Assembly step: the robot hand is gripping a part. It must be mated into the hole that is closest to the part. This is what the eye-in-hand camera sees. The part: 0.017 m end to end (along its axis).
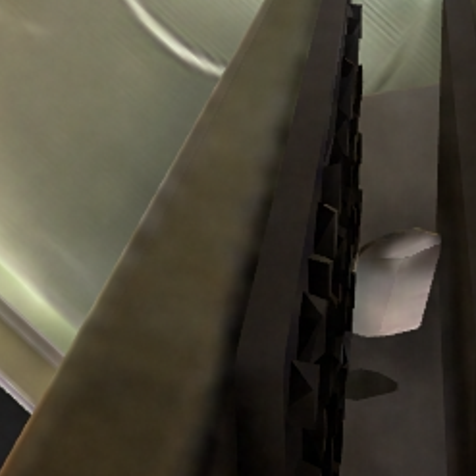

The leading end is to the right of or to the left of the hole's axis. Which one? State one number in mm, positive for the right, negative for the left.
0.6

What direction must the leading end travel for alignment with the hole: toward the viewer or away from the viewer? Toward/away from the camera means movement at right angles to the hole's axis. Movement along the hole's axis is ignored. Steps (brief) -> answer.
Leading end at (379, 330), hole at (358, 384)
Gap along the axis ≈ 16.3 mm
Pushed straight in, it lands at (360, 400)
Its miss has a component of 15.1 px toward the viewer
Scale that way ≈ 9.64 px/mm
Offset = 15.1 / 9.64 = 1.6 mm
So: away

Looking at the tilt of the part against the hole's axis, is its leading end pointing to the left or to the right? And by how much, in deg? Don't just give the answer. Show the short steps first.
Leading end at (379, 330)
10 mm back along its center line: (393, 277)
If it were straight, that would be at (392, 277)
The difference has a component of 0.3 px to the right
At about 11.79 px/mm, that's 0.3 / 11.79 = 0.0 mm
Its tail end leans asin(0.0 / 10) = 0° that way
So: 0°

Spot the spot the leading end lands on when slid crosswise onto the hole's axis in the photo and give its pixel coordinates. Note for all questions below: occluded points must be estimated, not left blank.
(376, 312)

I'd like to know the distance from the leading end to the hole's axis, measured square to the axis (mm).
1.7 mm
